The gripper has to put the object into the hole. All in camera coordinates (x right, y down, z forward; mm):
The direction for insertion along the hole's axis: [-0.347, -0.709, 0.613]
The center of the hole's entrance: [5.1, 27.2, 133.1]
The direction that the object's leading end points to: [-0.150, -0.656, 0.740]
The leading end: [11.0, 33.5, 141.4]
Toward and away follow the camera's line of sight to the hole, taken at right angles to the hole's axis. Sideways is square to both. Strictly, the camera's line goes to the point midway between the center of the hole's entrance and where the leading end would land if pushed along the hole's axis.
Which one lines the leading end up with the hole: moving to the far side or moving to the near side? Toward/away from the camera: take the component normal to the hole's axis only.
Near side

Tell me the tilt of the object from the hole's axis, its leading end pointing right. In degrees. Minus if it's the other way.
9

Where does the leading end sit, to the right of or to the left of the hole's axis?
Right

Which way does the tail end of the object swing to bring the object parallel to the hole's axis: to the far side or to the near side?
Far side
